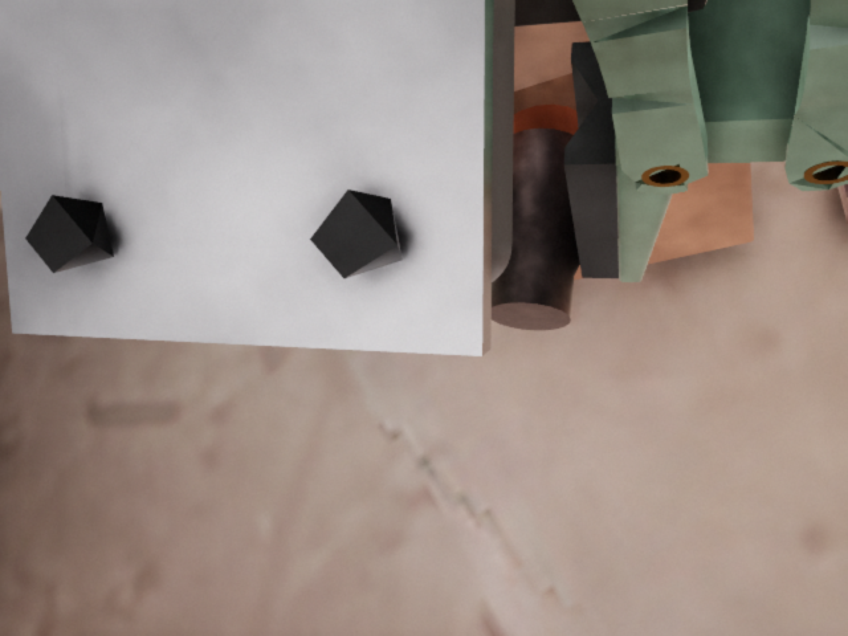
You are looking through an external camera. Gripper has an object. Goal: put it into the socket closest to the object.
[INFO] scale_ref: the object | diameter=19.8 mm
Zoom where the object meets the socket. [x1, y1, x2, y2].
[380, 100, 700, 420]
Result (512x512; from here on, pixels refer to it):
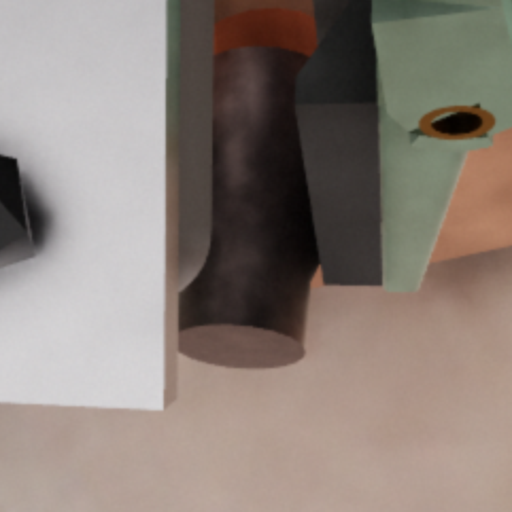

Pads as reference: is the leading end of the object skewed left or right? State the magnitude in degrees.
right, 1°

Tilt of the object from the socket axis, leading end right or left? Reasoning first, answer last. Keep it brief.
Leading end at (262, 87)
30 mm back along its center line: (243, 289)
If it were straight, that would be at (284, 273)
The difference has a component of 42.9 px left
At about 8.0 px/mm, that's 42.9 / 8.0 = 5.4 mm
Its back end leans asin(5.4 / 30) = 10° that way, so its leading end points right
Answer: right

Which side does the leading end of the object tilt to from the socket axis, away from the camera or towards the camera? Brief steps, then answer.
If it were straight, the object would be seen about 50° from end-on
It's seen about 58° from end-on
Its back end leans 58 - 50 = 8° away from the camera, so its leading end points towards the camera
Answer: towards

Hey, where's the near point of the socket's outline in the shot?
(253, 9)

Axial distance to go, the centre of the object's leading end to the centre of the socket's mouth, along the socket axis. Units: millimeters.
3.7 mm

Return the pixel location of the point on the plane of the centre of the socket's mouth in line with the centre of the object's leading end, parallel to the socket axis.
(259, 66)
